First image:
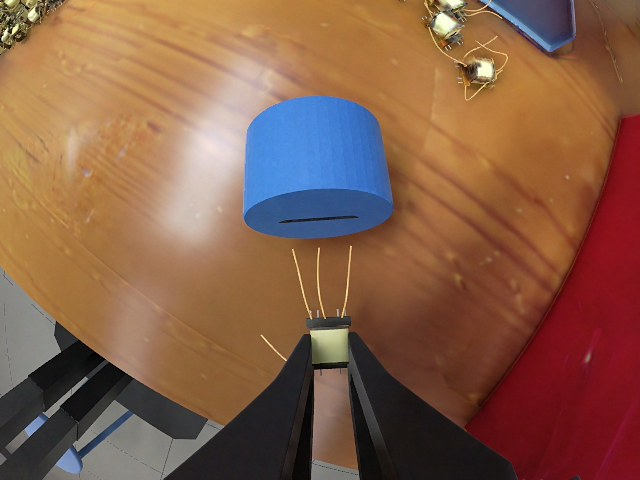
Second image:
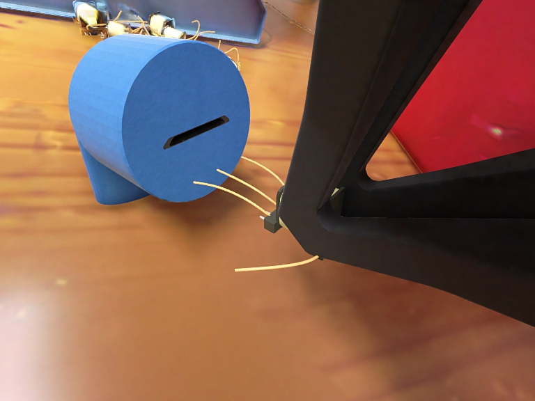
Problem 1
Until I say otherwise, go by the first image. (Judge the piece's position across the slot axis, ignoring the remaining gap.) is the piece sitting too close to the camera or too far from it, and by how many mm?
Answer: too far from the camera, 12 mm

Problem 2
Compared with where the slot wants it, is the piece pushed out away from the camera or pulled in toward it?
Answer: Pushed out

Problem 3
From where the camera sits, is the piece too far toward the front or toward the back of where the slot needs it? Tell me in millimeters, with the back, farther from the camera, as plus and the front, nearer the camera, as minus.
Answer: +12 mm
